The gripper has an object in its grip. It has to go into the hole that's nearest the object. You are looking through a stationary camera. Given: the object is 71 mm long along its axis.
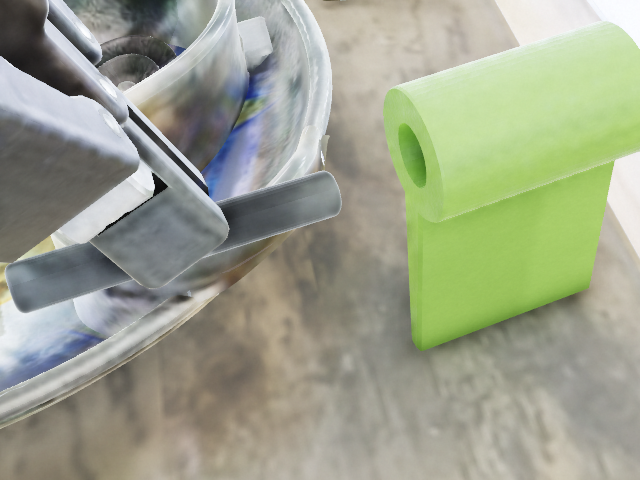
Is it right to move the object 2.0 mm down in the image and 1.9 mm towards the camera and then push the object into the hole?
Not yet. That move goes the wrong way. Shift the object 2.0 mm up in the image and 1.9 mm towards the camera. Then push it straight in.

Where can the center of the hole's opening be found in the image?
(412, 155)

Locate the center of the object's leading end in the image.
(335, 191)

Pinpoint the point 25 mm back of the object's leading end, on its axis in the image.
(227, 224)

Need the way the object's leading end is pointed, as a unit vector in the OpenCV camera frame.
[0.93, -0.29, 0.23]

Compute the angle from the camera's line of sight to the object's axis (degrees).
75

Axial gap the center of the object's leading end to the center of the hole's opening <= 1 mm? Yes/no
no

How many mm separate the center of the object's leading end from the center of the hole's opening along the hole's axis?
18.6 mm

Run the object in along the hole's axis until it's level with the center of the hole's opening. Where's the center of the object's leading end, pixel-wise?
(412, 165)
